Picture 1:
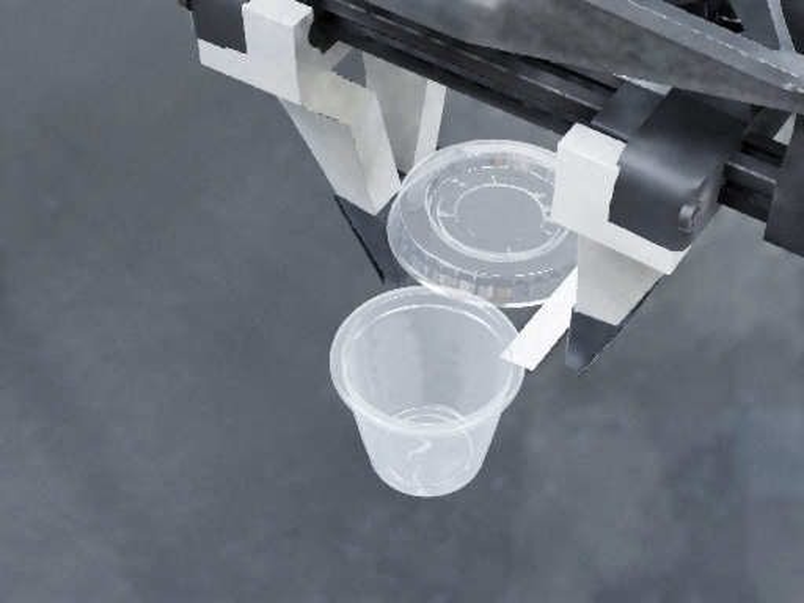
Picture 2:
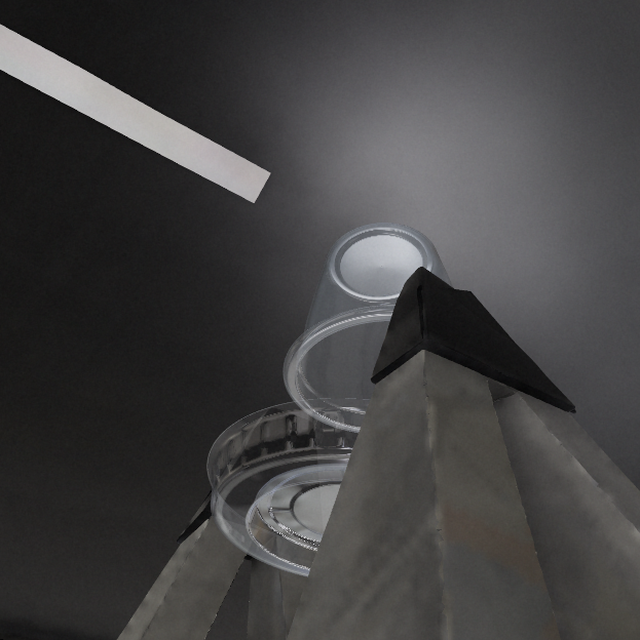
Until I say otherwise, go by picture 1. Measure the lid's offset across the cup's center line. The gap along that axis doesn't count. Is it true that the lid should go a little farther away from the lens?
No

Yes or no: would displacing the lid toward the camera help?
Yes

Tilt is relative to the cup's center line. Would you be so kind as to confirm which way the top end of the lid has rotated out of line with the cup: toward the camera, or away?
Away

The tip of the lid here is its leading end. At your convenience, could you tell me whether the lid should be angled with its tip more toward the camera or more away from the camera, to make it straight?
Away

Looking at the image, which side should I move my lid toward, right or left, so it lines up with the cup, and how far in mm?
Left, 15 mm

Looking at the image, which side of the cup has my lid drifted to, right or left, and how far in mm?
Right, 15 mm

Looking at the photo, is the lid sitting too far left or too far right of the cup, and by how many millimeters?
Too far right, 15 mm

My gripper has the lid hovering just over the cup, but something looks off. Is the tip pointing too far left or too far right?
Too far left.
